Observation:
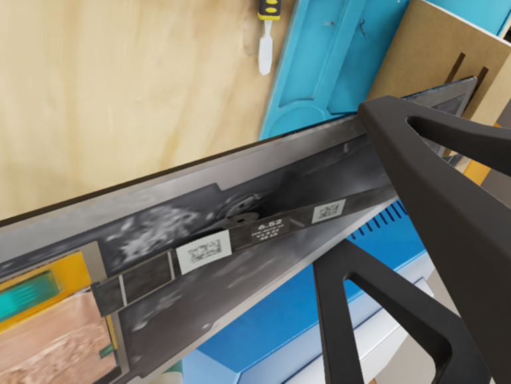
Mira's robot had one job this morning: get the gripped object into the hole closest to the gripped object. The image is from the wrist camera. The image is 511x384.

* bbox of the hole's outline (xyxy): [428, 66, 489, 166]
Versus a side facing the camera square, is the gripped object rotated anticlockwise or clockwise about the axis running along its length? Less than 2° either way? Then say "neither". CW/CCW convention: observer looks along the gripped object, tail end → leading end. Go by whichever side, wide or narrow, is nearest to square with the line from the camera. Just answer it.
anticlockwise
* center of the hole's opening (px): [456, 119]
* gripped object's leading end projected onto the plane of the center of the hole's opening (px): [460, 126]
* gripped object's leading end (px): [453, 127]
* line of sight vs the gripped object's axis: 35°
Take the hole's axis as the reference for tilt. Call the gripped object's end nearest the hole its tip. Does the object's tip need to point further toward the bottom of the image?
Yes
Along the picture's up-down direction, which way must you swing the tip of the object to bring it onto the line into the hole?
Downward
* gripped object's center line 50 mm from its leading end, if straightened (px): [395, 135]
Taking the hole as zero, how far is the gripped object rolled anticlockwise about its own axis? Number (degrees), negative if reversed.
1
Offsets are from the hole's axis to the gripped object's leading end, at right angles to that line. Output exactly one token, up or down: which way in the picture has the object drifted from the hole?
down
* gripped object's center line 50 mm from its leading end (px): [399, 158]
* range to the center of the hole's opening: 17.6 cm
